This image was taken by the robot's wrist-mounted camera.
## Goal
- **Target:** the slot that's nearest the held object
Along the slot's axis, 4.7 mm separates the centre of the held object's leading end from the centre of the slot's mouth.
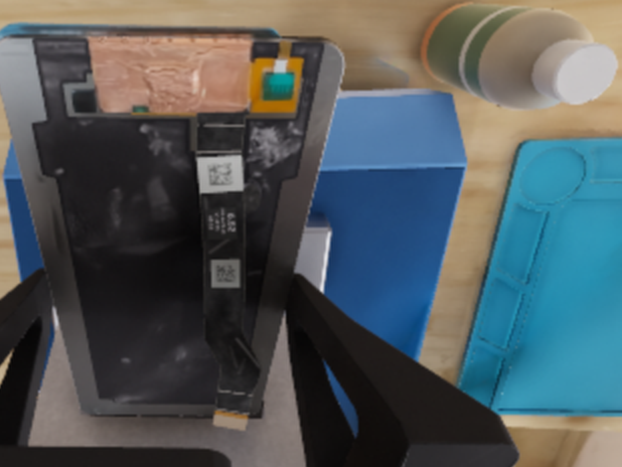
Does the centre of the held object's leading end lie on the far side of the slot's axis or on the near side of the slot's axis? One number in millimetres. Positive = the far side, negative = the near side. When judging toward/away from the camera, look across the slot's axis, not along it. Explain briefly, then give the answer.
Leading end at (169,412), slot at (171,408)
Gap along the axis ≈ 4.7 mm
Pushed straight in, it lands at (170,418)
Its miss has a component of 10.0 px to the near side
Scale that way ≈ 2.17 px/mm
Offset = 10.0 / 2.17 = 4.6 mm
So: -4.6

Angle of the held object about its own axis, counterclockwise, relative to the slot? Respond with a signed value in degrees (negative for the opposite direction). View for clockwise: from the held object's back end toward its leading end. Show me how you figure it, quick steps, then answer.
Across its leading end, its midline runs from (87,411) to (252,414)
Matched to the slot, that would run from (87,408) to (252,417)
So it's rolled about 2° counterclockwise
So: +2

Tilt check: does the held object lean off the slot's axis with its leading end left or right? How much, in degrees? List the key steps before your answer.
Leading end at (169,412)
50 mm back along its center line: (170,343)
If it were straight, that would be at (159,343)
The difference has a component of 10.6 px right
At about 2.87 px/mm, that's 10.6 / 2.87 = 3.7 mm
Its back end leans asin(3.7 / 50) = 4° that way, so its leading end points left
So: 4 degrees left

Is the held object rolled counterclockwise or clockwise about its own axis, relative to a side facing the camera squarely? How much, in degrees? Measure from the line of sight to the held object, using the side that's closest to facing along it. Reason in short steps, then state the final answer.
Across its leading end, its midline runs from (87,411) to (252,414)
Square to the camera, that would run from (86,413) to (252,412)
So it's rolled about 1° clockwise
So: 1 degree clockwise
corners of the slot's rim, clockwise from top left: (81,397), (264,400), (265,419), (77,415)
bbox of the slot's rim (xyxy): [77, 397, 265, 419]
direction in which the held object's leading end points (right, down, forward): [-0.02, 0.71, 0.70]
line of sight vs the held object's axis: 28 degrees
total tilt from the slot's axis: 4 degrees
